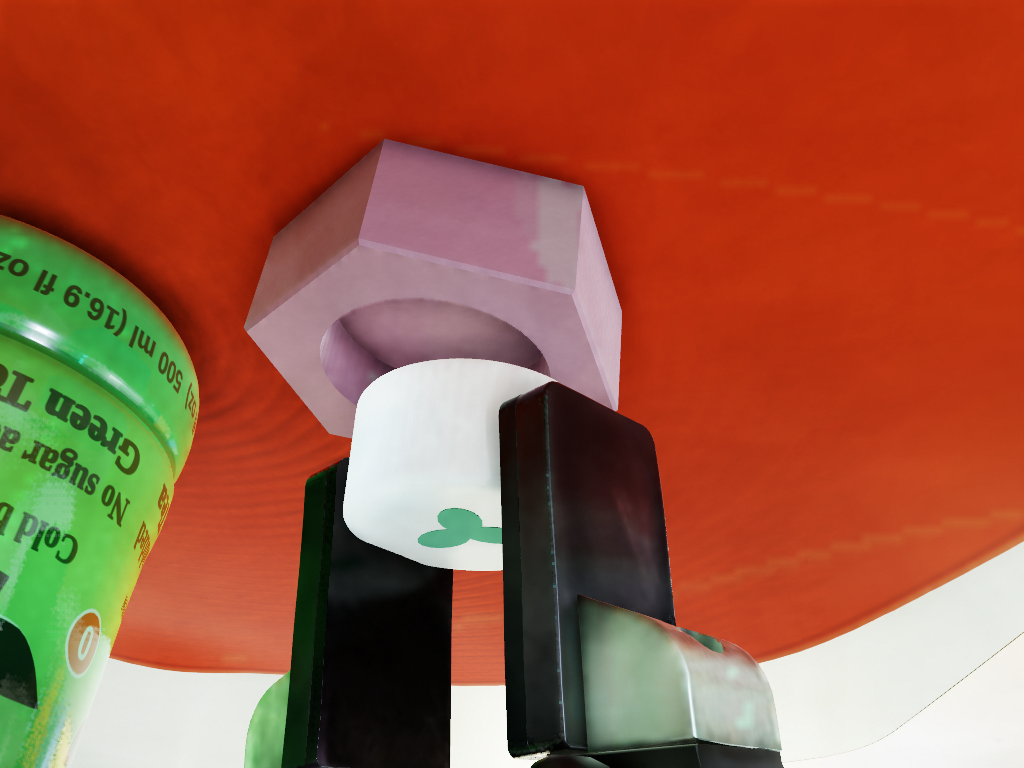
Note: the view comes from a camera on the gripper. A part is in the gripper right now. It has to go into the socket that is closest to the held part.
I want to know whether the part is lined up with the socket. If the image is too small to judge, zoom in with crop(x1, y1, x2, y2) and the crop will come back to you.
crop(250, 70, 810, 630)
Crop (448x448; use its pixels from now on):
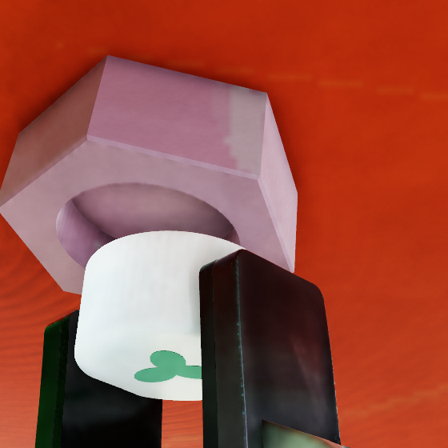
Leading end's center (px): (179, 276)
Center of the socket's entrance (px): (148, 242)
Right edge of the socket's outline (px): (239, 257)
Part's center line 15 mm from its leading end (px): (172, 362)
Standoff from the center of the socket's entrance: 8.0 mm
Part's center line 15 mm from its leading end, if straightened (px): (167, 359)
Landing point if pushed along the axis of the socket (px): (184, 237)
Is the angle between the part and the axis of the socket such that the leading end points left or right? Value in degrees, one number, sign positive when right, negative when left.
-4
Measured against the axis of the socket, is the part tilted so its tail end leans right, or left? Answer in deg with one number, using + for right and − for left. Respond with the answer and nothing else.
4
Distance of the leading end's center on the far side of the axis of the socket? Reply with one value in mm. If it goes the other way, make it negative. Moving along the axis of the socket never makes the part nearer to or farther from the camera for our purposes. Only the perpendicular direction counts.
-3.3
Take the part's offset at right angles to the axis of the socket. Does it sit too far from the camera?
No.
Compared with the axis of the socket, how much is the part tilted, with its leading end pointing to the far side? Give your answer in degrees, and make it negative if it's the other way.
-4
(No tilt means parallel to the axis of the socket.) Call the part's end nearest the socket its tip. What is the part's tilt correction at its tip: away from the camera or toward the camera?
The tip needs 4° away from the camera.
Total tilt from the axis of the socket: 5°
